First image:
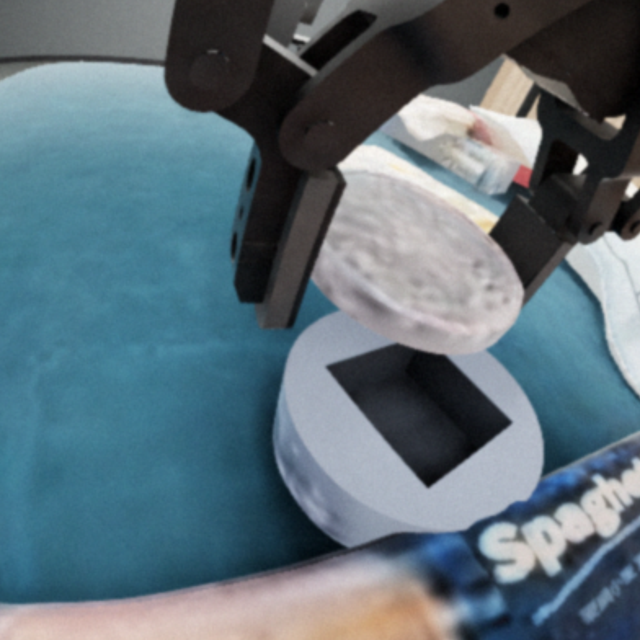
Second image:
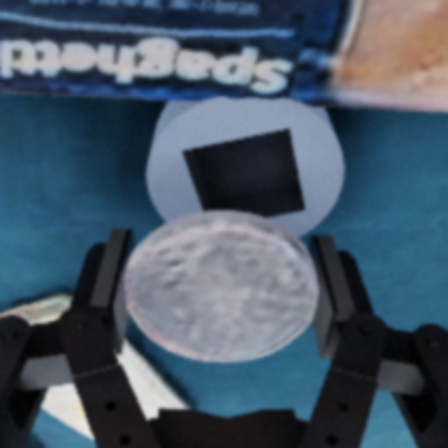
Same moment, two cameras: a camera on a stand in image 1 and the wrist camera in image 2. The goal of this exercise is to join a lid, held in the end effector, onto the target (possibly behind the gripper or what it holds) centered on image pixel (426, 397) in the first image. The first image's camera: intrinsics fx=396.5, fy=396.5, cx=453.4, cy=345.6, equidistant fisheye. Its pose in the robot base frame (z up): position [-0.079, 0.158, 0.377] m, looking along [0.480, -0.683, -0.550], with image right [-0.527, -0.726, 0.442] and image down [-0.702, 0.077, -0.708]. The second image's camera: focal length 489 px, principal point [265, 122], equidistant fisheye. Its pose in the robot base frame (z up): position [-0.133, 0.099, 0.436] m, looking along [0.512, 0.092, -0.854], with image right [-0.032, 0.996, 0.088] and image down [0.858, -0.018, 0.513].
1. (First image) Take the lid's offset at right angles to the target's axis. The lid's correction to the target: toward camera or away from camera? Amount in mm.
Toward camera, 28.8 mm.
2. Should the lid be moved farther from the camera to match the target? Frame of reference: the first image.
No
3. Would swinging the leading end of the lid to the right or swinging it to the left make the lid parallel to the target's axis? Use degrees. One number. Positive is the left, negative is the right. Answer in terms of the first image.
-6
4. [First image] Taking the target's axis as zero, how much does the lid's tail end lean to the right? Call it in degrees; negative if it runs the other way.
6
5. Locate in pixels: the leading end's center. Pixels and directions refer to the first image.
[409, 257]
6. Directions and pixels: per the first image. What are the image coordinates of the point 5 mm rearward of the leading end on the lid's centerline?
[419, 242]
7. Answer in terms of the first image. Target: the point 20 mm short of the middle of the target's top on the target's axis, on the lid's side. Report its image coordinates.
[471, 327]
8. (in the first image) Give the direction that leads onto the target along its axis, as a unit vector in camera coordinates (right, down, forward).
[-0.44, 0.71, 0.55]
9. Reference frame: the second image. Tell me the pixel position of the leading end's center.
[220, 288]
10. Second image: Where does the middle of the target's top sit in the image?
[246, 182]
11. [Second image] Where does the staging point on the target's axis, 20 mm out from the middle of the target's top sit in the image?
[251, 228]
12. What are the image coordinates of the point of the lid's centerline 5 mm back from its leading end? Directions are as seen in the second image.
[220, 299]
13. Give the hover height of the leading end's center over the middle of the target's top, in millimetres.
12.9 mm
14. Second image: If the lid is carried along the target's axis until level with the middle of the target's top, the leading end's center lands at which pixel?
[219, 259]
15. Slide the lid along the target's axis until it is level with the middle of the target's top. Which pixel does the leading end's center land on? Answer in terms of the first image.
[391, 297]
